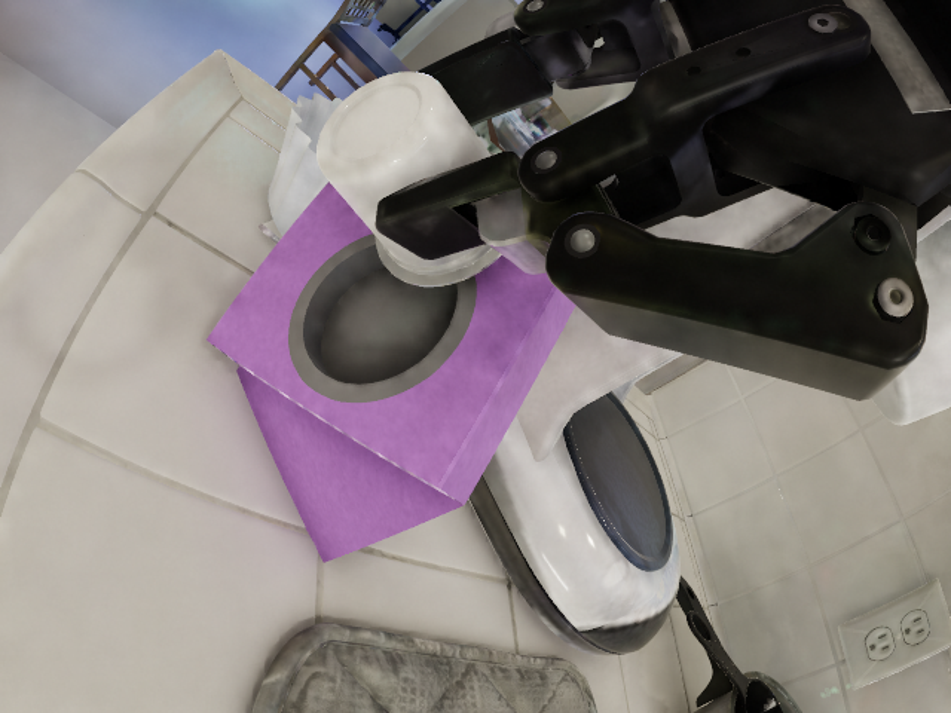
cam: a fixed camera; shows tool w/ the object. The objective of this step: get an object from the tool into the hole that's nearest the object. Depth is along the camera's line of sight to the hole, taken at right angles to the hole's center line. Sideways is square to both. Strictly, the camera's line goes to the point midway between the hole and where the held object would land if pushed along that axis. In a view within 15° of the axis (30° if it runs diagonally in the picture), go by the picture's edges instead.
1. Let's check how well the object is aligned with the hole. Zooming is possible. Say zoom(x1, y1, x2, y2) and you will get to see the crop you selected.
zoom(170, 10, 610, 450)
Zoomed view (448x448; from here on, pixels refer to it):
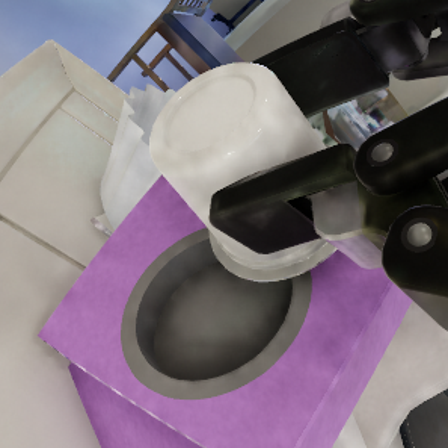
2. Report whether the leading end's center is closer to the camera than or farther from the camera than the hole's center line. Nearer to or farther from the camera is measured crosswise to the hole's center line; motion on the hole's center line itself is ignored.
Farther
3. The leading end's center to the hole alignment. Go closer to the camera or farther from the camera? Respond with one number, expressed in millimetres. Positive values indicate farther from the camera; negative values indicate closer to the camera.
-13.3
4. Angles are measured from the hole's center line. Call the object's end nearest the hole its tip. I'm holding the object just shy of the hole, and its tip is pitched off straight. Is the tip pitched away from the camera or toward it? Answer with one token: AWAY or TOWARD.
AWAY
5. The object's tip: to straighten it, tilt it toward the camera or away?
Toward, by 5°.
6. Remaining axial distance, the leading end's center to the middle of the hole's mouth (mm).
5.8 mm
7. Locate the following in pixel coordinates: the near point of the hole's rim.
(239,367)
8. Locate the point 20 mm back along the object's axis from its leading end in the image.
(253,169)
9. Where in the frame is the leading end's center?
(282,207)
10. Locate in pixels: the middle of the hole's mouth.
(209,301)
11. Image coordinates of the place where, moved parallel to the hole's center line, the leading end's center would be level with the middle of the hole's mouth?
(288,220)
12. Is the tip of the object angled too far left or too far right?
Too far right
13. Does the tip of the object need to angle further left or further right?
Further left
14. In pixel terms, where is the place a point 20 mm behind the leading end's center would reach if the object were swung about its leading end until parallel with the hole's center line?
(261,159)
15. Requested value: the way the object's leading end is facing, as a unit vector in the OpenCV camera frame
[0.35, 0.29, 0.89]
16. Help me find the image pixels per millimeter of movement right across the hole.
3.4
